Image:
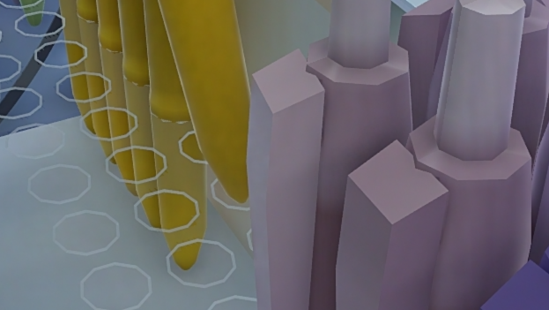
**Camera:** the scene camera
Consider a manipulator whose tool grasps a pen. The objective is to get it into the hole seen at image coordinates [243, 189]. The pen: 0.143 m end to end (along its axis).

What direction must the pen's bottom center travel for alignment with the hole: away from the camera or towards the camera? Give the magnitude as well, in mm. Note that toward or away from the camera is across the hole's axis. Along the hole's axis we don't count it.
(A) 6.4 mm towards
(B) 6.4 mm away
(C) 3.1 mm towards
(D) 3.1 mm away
B
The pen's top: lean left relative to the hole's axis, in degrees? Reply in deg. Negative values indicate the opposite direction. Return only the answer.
10
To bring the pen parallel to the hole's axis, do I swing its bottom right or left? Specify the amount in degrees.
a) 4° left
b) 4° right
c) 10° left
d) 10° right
c
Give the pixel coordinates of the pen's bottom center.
[242, 199]
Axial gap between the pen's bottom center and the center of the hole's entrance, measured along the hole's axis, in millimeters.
2.7 mm
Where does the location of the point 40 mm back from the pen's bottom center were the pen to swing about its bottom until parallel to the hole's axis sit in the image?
[241, 18]
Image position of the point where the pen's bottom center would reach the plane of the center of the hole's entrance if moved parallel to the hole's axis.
[242, 210]
